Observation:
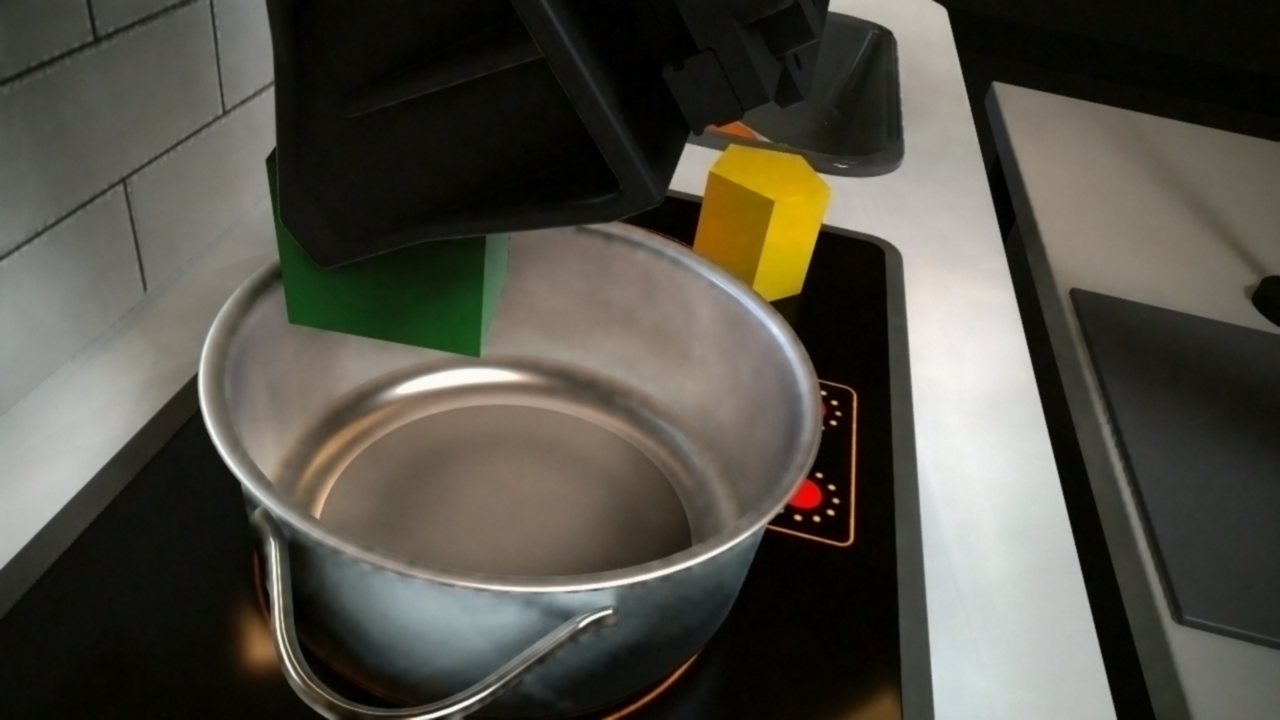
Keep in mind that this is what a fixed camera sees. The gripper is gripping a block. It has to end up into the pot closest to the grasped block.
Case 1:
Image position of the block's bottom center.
(403, 297)
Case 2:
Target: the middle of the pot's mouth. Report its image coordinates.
(528, 348)
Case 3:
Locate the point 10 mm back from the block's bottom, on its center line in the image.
(402, 259)
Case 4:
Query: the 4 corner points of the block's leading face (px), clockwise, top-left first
(334, 241), (507, 273), (479, 358), (288, 323)
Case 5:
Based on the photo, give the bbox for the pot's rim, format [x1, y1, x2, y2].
[216, 208, 807, 573]
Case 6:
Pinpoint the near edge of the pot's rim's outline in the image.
(537, 575)
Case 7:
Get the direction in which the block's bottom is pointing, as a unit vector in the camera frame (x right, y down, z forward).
[-0.15, 0.70, 0.69]
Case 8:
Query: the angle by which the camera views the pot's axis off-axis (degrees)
53
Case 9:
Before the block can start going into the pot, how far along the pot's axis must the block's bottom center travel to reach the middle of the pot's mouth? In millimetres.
3.4 mm
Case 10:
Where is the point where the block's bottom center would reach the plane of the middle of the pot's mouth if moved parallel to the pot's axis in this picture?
(403, 310)
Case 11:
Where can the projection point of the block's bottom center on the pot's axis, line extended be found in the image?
(529, 335)
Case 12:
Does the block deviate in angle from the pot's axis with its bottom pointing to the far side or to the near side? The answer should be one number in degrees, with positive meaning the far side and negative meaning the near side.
7
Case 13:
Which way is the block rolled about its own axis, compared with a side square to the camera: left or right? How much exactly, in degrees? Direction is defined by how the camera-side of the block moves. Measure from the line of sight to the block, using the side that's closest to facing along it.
17 degrees left
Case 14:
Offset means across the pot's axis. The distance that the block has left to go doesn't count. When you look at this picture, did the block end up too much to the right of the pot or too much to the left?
left
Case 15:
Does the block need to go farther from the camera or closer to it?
Closer to the camera, by 11.1 mm.
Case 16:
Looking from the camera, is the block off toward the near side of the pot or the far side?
Far side
